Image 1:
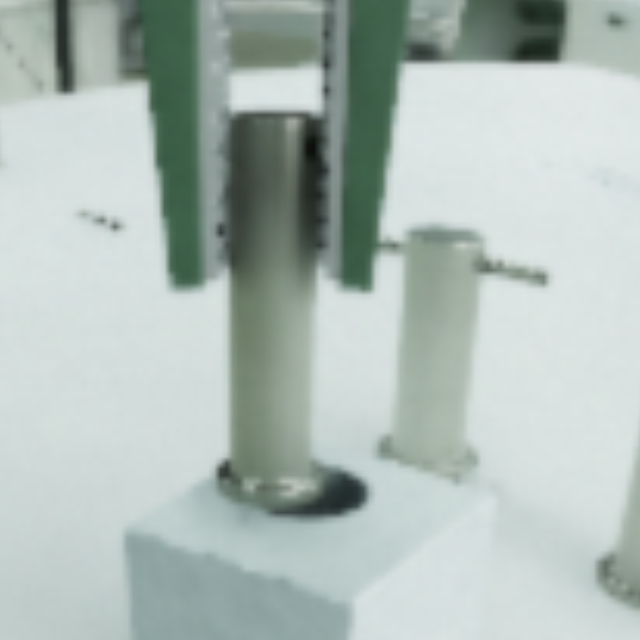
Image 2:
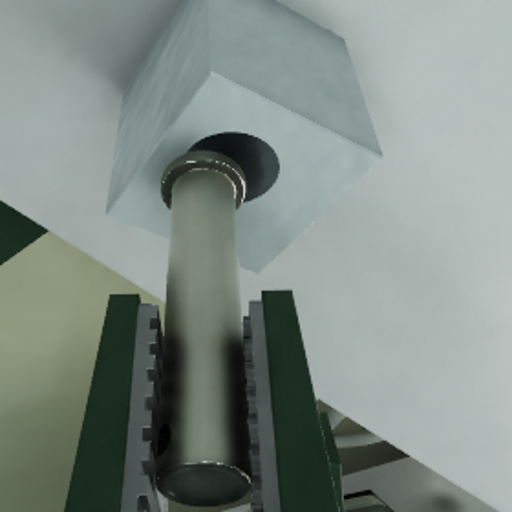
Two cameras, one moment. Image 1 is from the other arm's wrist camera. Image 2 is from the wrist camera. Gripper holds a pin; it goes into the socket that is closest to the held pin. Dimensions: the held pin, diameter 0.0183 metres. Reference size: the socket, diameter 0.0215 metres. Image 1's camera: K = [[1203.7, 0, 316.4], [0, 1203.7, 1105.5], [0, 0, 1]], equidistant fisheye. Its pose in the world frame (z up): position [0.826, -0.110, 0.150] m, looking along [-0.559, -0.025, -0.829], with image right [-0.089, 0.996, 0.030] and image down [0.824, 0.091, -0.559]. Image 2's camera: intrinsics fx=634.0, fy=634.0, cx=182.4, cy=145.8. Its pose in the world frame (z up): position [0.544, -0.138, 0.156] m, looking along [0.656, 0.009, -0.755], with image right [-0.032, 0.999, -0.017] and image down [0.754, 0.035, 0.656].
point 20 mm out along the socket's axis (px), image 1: (309, 384)
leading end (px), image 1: (270, 487)
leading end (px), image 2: (203, 182)
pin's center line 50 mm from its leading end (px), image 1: (273, 200)
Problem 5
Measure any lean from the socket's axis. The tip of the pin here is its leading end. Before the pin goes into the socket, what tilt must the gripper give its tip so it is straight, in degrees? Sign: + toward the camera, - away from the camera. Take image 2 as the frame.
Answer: +3°
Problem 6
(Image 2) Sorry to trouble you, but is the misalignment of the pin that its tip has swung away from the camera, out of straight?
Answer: Yes
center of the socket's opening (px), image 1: (306, 490)
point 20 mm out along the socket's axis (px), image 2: (234, 240)
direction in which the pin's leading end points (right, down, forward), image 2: [0.03, -0.61, 0.79]
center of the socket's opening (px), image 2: (229, 170)
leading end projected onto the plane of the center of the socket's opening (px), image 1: (270, 495)
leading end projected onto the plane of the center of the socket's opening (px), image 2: (203, 177)
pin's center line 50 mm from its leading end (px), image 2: (203, 393)
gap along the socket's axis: 1 mm
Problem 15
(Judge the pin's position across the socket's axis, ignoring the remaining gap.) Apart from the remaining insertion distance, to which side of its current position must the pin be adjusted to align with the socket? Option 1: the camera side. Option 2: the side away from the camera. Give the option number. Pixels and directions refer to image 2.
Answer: 1
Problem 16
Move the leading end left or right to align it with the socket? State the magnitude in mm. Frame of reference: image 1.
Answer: right, 6 mm
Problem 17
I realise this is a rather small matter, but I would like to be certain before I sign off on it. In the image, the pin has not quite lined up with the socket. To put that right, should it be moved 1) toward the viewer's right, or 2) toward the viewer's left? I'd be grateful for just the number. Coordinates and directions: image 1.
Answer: 1
